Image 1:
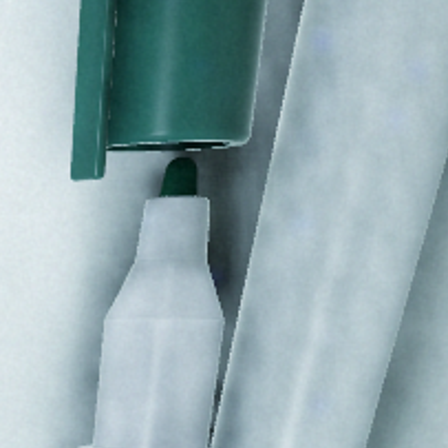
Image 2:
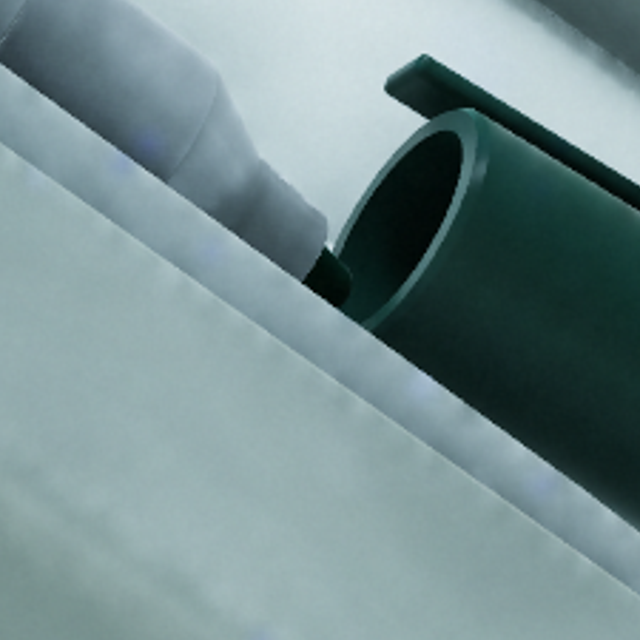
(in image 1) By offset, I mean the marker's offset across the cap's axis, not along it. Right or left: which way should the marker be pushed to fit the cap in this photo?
It should be pushed to the left.
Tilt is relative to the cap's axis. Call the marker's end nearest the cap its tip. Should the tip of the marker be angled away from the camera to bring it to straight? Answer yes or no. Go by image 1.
no
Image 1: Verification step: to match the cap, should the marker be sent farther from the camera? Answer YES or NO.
NO
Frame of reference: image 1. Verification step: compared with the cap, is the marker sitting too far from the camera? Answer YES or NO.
YES
